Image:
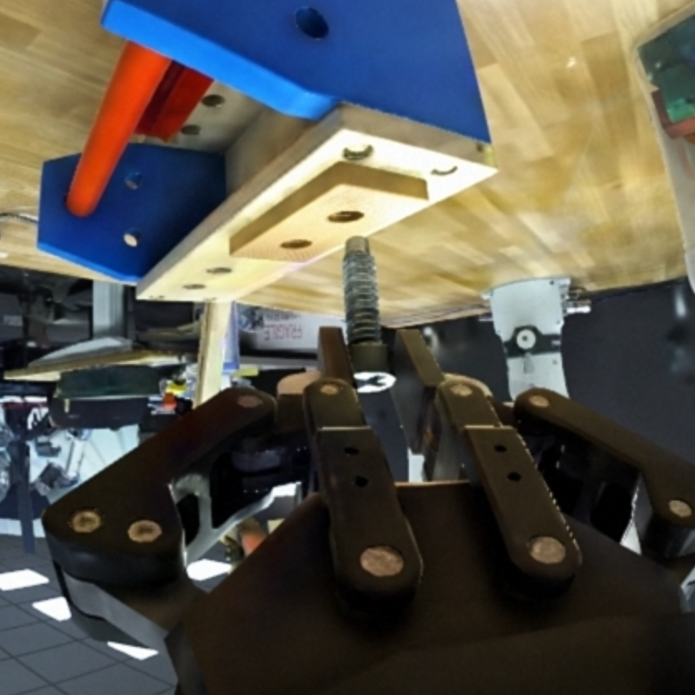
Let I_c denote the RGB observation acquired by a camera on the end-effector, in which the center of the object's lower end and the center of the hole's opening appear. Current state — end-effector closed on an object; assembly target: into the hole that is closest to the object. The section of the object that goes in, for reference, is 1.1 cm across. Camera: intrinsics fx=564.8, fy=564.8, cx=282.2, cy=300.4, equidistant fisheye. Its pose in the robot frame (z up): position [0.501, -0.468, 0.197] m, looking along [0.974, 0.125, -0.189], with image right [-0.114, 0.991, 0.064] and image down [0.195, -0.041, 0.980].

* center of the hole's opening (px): (346, 217)
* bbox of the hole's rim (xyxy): [327, 210, 364, 223]
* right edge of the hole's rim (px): (364, 215)
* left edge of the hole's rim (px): (327, 219)
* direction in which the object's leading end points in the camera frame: [0.00, -0.90, 0.44]
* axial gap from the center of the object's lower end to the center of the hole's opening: 12 mm
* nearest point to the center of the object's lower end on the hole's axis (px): (349, 249)
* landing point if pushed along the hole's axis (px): (353, 207)
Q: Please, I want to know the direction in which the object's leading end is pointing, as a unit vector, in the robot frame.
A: [0.25, 0.09, -0.96]
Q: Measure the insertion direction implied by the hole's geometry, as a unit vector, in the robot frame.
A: [0.00, 0.00, -1.00]
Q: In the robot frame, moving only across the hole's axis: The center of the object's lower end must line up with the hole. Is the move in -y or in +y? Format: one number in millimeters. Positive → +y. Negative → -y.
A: 0
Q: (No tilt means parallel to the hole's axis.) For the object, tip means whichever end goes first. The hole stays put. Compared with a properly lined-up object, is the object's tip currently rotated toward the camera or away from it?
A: The tip is rotated 16° away from the camera.
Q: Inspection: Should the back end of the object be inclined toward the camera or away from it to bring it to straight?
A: The back end should be inclined 16° away from the camera.
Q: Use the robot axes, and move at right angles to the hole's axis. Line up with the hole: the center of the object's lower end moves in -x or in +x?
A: +x
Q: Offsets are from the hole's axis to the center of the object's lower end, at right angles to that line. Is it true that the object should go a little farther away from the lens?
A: Yes
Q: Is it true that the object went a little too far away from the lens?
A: No
